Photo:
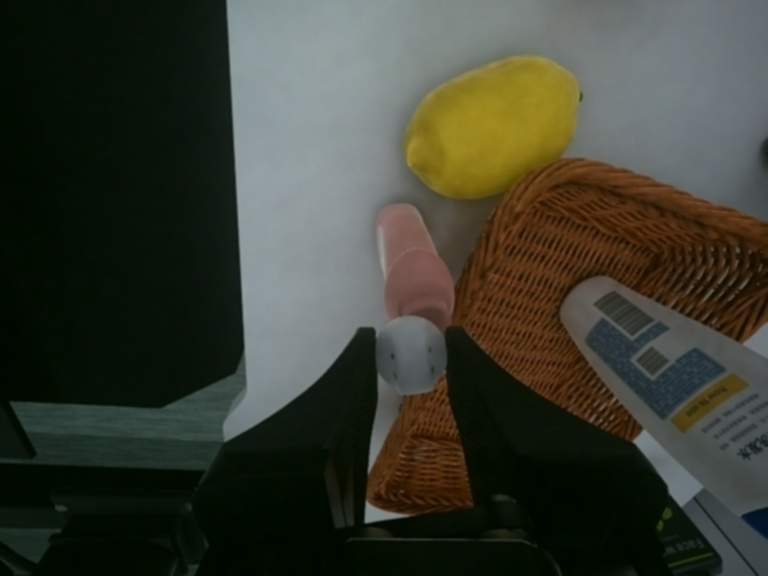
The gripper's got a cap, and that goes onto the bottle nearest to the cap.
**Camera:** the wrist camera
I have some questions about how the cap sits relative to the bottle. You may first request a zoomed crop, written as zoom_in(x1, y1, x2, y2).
zoom_in(350, 260, 500, 410)
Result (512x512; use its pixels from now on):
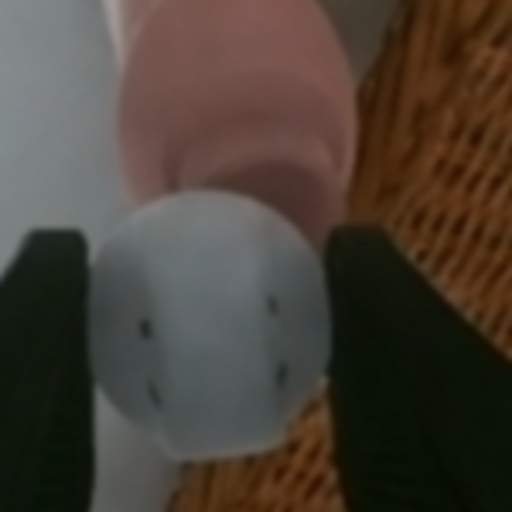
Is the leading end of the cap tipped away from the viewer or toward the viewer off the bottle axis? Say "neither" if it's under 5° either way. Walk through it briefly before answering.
Leading end at (204, 310)
10 mm back along its center line: (210, 337)
If it were straight, that would be at (217, 372)
The difference has a component of 29.0 px toward the viewer
At about 7.05 px/mm, that's 29.0 / 7.05 = 4.1 mm
Its tail end leans asin(4.1 / 10) = 24° that way, so its leading end points away from the viewer
So: Away
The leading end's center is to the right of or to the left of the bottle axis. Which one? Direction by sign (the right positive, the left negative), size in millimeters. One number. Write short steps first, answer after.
Leading end at (204, 310), bottle at (267, 217)
Gap along the axis ≈ 8.4 mm
Pushed straight on, it lands at (194, 264)
Its miss has a component of 82.7 px to the left
Scale that way ≈ 8.33 px/mm
Offset = 82.7 / 8.33 = 9.9 mm
So: -9.9
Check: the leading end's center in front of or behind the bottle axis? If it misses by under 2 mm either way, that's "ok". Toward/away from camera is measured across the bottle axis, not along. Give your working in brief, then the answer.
Leading end at (204, 310), bottle at (267, 217)
Gap along the axis ≈ 8.4 mm
Pushed straight on, it lands at (194, 264)
Its miss has a component of 27.9 px away from the viewer
Scale that way ≈ 6.62 px/mm
Offset = 27.9 / 6.62 = 4.2 mm
So: Behind
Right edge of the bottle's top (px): (346, 197)
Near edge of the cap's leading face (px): (171, 193)
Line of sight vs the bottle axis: 37°
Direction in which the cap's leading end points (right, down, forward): [0.01, -0.09, 1.00]
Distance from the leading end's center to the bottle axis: 10.8 mm
